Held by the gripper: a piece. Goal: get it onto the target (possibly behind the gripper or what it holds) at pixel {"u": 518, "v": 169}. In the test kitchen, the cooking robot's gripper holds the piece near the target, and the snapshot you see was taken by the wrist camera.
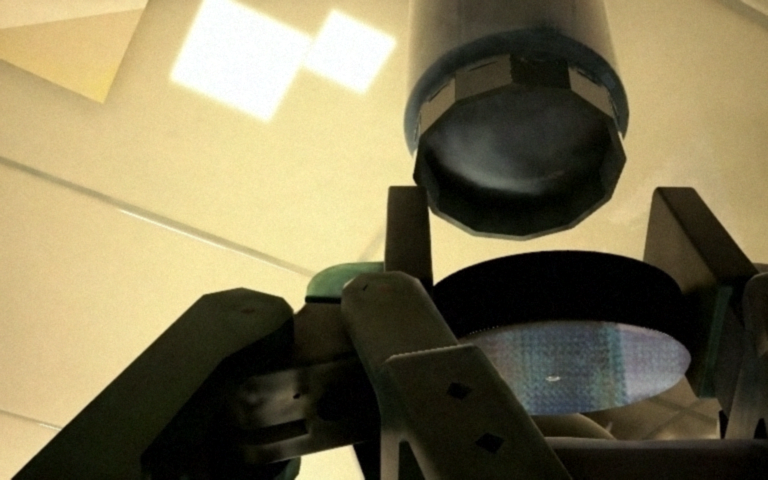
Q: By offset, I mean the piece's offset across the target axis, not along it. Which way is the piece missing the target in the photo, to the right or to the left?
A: It's missing it to the right.
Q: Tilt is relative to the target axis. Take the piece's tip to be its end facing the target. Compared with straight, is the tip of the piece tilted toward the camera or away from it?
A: The tip is tilted 15° toward the camera.
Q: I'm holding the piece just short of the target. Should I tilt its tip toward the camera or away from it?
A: Away from the camera.
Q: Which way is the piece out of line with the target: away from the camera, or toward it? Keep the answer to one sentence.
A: It is out of line away from the camera.
